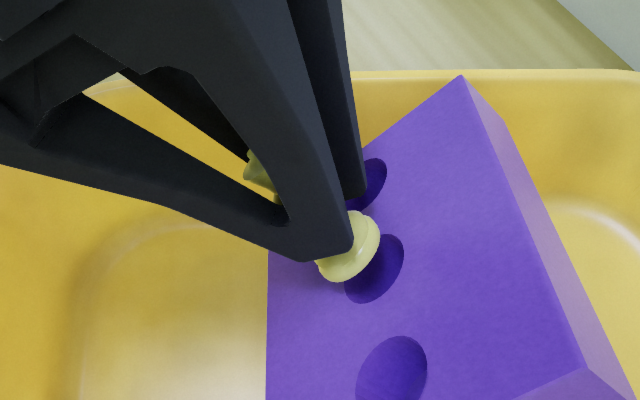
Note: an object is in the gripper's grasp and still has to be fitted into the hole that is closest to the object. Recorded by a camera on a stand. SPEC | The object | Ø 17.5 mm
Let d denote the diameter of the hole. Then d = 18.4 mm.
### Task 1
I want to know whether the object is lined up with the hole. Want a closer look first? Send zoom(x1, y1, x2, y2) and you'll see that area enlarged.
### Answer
zoom(200, 100, 450, 350)
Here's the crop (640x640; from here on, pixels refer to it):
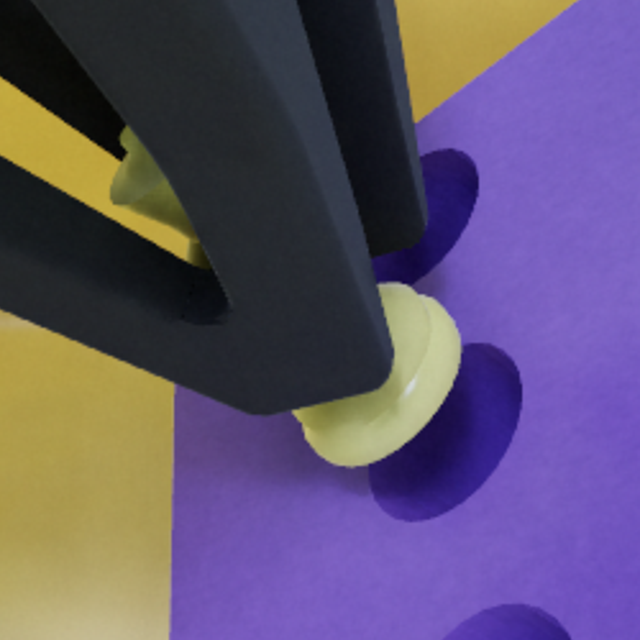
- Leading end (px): [389, 388]
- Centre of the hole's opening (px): [442, 430]
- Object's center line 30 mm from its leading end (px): [163, 183]
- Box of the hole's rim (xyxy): [368, 343, 522, 520]
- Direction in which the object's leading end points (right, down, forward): [0.65, 0.61, 0.45]
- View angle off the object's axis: 58 degrees
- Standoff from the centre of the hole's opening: 5.9 mm
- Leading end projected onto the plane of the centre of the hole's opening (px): [430, 418]

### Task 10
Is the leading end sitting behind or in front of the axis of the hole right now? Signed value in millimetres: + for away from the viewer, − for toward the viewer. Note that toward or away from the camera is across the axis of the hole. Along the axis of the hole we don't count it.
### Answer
2.5

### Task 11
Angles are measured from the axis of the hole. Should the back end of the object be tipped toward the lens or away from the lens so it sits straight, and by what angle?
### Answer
Toward the lens, 3°

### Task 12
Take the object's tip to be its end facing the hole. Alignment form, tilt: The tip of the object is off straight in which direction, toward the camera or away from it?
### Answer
The tip is off straight by 3° toward the camera.

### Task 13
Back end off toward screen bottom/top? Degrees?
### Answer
Toward screen top, 5°
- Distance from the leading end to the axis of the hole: 2.6 mm
